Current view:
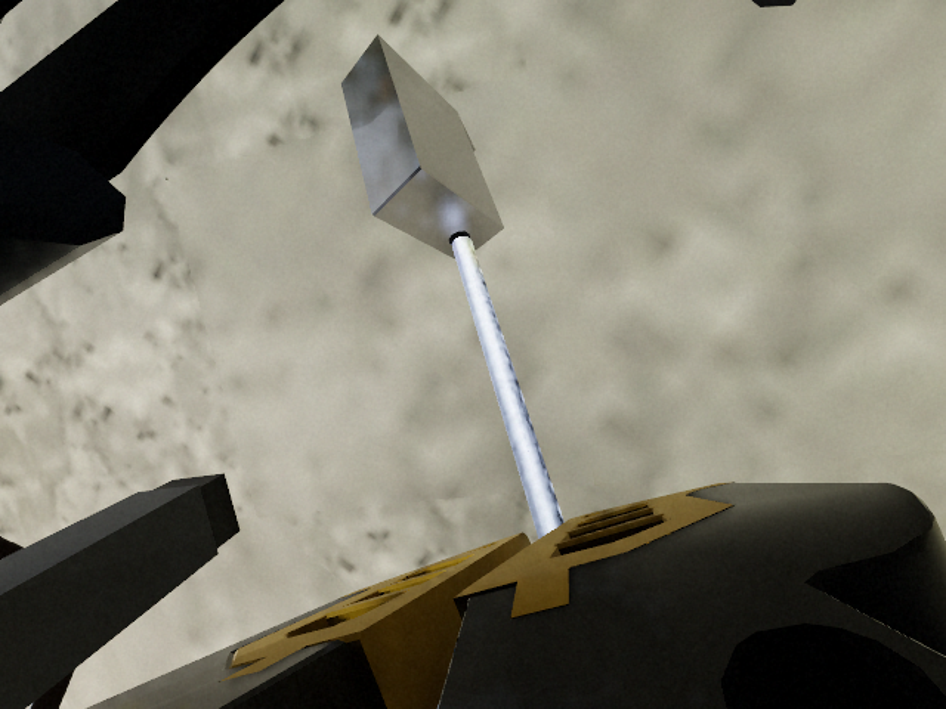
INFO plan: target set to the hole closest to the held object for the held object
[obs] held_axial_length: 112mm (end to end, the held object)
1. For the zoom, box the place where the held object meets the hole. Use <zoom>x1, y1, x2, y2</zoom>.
<zoom>390, 160, 560, 330</zoom>
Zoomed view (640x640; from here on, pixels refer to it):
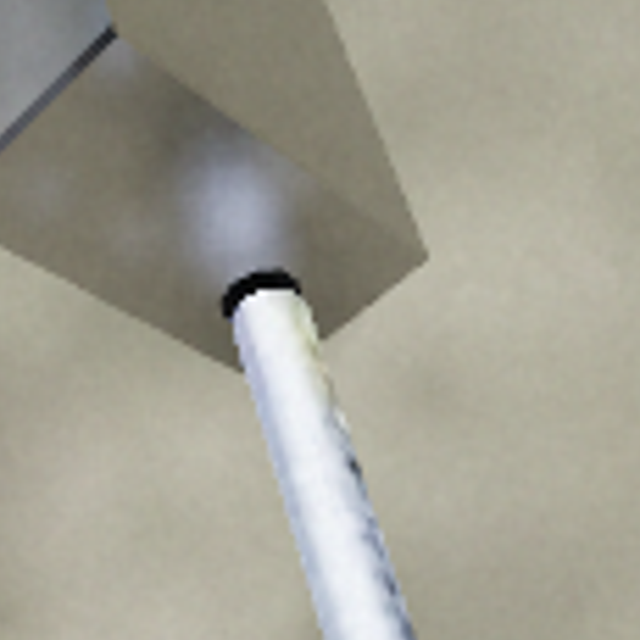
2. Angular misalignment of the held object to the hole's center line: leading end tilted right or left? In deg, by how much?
1° right
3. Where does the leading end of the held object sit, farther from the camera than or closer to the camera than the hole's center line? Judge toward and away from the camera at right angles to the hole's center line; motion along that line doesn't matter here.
Closer
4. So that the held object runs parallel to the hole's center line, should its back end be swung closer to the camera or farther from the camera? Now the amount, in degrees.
4° farther
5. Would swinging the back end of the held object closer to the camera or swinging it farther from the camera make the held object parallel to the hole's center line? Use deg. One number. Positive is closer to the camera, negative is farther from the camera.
-4
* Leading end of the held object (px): (268, 312)
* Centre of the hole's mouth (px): (260, 299)
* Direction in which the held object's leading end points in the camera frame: [-0.24, -0.86, 0.45]
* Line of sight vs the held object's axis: 48°
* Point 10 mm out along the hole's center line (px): (293, 394)
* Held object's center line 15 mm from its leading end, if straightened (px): (320, 464)
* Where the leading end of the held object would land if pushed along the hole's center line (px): (252, 266)
